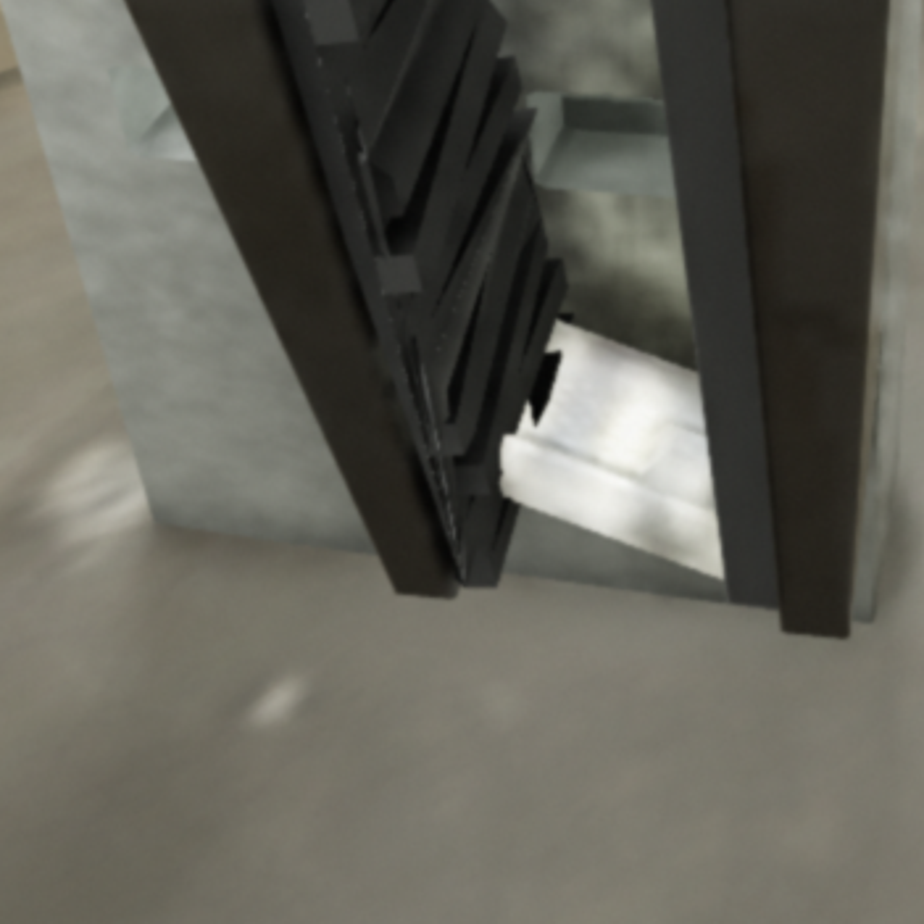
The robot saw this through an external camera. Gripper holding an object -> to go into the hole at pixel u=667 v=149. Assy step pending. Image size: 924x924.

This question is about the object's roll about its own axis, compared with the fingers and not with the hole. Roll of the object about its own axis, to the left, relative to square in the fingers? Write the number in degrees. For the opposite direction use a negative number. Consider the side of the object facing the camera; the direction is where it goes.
-22.2
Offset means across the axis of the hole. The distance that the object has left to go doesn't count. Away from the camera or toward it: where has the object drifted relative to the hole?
Away from it
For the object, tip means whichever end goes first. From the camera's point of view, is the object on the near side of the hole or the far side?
The far side.
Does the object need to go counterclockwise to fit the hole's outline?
Yes
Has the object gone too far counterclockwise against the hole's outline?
No
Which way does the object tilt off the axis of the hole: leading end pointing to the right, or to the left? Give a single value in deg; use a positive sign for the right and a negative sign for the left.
-1.8
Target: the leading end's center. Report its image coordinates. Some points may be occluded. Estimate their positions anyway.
[655, 377]
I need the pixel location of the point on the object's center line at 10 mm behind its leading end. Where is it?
[625, 482]
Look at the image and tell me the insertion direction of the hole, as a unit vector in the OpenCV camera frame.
[0.26, -0.57, 0.78]
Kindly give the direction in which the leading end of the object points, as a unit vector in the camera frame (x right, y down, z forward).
[0.23, -0.58, 0.78]
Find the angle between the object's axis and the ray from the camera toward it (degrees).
41.0°
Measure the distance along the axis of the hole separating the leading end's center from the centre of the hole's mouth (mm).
9 mm
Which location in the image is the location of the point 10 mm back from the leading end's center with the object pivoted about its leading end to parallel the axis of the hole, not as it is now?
[620, 481]
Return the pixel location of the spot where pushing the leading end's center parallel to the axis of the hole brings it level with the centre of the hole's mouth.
[684, 294]
